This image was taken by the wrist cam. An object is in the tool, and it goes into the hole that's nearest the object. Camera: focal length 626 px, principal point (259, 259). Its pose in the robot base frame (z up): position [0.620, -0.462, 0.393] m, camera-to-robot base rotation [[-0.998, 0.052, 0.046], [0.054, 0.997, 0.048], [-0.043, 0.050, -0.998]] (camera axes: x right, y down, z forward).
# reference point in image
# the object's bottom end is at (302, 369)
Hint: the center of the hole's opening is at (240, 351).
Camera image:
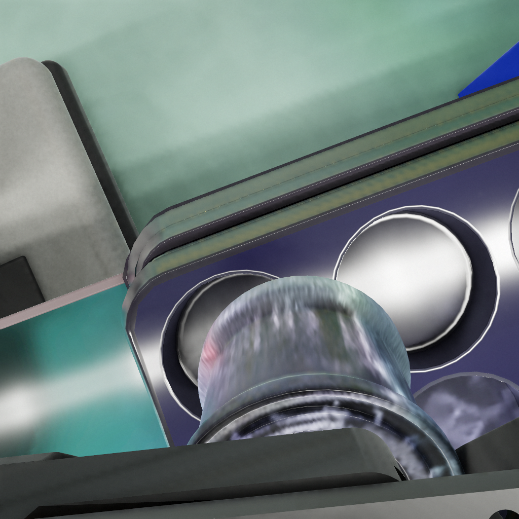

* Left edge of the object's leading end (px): (200, 369)
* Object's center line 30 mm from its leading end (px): (307, 418)
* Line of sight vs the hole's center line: 12.0°
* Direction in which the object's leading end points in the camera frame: [0.01, -0.33, 0.94]
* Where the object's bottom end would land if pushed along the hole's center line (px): (298, 334)
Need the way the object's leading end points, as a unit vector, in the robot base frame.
[0.02, -0.29, -0.96]
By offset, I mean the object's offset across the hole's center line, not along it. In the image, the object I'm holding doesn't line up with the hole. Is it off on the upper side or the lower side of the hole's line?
upper
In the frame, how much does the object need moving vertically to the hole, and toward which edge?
7.8 mm, toward the bottom edge
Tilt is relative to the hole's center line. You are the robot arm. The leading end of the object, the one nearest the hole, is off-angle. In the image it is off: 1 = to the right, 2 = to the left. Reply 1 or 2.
2
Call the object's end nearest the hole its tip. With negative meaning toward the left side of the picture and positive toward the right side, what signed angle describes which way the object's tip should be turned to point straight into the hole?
+1.9°
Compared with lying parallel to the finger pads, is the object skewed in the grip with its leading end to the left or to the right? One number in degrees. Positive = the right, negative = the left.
-0.3
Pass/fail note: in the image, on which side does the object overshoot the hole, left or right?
Right
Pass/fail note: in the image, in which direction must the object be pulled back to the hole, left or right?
Left
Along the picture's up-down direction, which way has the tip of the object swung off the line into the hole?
Upward
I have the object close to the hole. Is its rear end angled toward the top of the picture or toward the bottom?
Bottom
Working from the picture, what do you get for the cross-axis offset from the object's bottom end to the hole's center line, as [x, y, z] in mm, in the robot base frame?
[26.8, 6.3, 0.0]
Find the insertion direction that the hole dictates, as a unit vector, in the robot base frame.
[0.00, 0.00, -1.00]
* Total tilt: 16.6°
